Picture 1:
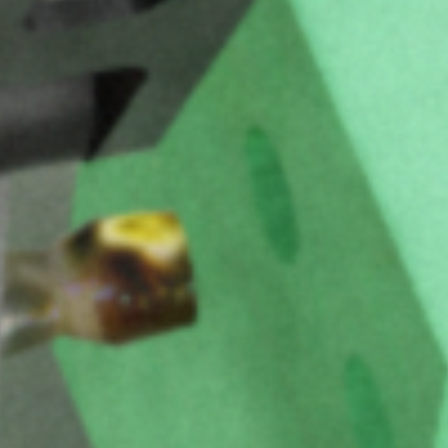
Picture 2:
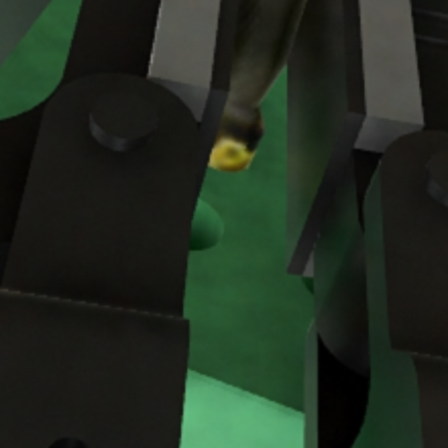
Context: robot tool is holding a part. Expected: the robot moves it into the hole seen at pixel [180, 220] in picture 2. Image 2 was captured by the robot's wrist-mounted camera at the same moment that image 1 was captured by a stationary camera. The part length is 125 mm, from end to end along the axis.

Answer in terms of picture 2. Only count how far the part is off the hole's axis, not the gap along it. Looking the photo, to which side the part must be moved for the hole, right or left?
Left
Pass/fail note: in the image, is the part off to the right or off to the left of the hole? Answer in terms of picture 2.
Off to the right
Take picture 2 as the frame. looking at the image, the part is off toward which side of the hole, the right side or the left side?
the right side
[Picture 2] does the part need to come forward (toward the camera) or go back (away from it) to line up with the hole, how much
forward, 7.8 mm
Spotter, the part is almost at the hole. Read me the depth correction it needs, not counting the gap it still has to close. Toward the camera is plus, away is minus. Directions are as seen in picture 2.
+7.8 mm
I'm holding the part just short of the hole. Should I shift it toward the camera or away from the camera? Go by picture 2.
I should shift it toward the camera.
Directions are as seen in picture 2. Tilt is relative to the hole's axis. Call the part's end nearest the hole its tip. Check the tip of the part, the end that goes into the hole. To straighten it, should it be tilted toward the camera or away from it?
Toward the camera
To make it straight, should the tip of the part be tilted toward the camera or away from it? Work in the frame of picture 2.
The tip should be tilted 2° toward the camera.
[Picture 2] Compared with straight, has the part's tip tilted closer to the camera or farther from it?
Farther from the camera.
